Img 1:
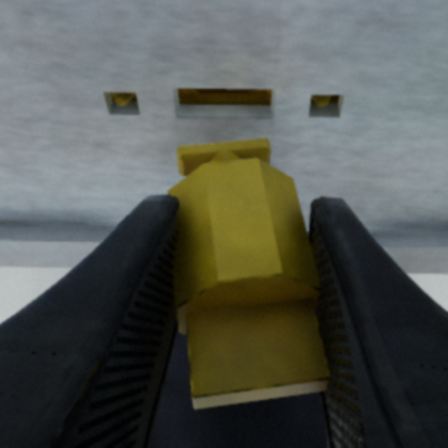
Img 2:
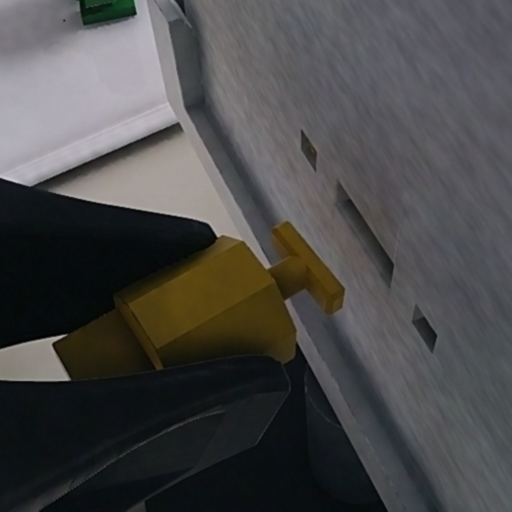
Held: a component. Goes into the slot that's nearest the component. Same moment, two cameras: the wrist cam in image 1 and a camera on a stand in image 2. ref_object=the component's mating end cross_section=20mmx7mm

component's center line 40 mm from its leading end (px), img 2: [140, 362]
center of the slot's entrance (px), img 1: [223, 105]
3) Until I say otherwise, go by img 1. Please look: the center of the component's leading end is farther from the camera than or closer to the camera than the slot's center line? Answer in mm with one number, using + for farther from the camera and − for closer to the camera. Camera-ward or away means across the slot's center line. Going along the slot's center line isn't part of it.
4
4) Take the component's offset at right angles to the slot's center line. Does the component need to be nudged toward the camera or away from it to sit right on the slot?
Toward it
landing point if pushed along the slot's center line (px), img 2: [360, 243]
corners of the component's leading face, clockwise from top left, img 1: [176, 143], [268, 134], [266, 155], [178, 164]
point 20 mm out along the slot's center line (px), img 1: [219, 175]
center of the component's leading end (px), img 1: [222, 149]
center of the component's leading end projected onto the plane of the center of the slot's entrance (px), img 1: [224, 116]
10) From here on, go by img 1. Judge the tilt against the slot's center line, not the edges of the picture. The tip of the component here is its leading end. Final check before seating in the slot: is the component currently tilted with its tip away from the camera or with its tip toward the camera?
It is tilted with its tip 2° away from the camera.
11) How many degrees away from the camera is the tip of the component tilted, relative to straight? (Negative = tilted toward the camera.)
2°
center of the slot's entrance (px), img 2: [361, 232]
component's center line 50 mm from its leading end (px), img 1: [259, 378]
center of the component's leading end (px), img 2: [316, 261]
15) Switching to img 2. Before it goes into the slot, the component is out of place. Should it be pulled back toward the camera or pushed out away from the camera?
Pulled back
